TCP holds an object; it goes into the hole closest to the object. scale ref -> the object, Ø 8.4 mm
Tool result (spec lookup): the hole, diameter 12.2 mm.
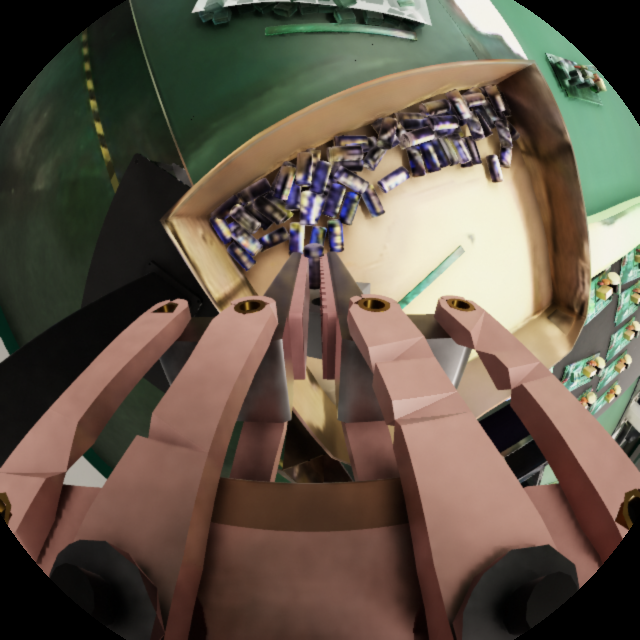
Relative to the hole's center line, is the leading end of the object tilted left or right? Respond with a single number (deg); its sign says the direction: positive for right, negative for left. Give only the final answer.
-2

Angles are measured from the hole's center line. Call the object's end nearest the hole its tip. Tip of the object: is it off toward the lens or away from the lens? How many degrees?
Away from the lens, 10°

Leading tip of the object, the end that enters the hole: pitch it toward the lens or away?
Toward the lens
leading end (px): [314, 286]
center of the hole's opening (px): [325, 301]
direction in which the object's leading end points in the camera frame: [0.02, 0.83, 0.56]
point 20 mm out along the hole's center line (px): [322, 256]
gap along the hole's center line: 7 mm
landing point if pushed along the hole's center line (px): [315, 301]
